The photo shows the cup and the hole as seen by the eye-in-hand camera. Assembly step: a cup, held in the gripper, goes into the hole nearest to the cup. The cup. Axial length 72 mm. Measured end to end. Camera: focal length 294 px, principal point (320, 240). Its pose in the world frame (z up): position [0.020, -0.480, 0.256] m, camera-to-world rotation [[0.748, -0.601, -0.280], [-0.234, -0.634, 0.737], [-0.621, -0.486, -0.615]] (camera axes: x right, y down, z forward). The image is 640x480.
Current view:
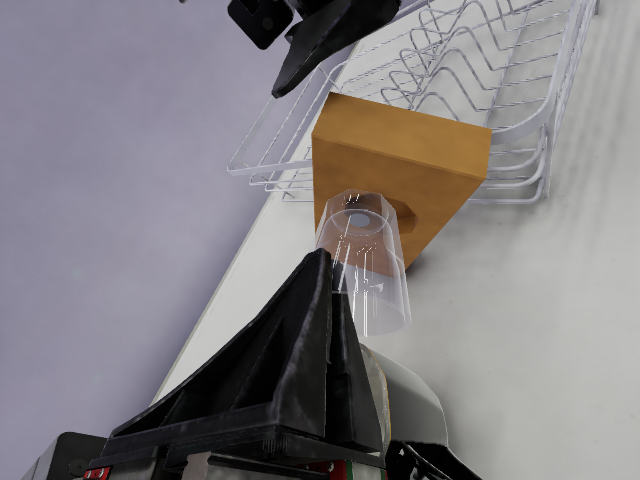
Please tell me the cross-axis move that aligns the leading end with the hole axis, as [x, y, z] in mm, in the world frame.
[5.1, -4.4, -13.6]
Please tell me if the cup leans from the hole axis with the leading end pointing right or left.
Left
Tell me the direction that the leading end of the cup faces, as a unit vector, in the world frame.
[0.45, 0.89, -0.04]
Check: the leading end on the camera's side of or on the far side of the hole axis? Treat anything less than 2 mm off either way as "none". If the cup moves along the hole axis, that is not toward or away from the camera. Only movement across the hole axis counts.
Camera's side
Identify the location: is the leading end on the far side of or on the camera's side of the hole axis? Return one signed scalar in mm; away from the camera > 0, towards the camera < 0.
-6.1
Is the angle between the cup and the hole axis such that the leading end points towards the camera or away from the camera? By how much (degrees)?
11° away
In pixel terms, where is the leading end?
(359, 213)
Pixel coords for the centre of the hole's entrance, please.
(379, 216)
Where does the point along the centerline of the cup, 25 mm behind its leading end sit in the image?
(356, 244)
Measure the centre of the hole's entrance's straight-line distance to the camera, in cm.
20.7 cm
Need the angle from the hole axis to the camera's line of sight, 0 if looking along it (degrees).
60
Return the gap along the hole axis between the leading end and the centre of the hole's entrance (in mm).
5.5
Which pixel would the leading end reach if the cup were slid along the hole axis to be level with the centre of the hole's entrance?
(361, 206)
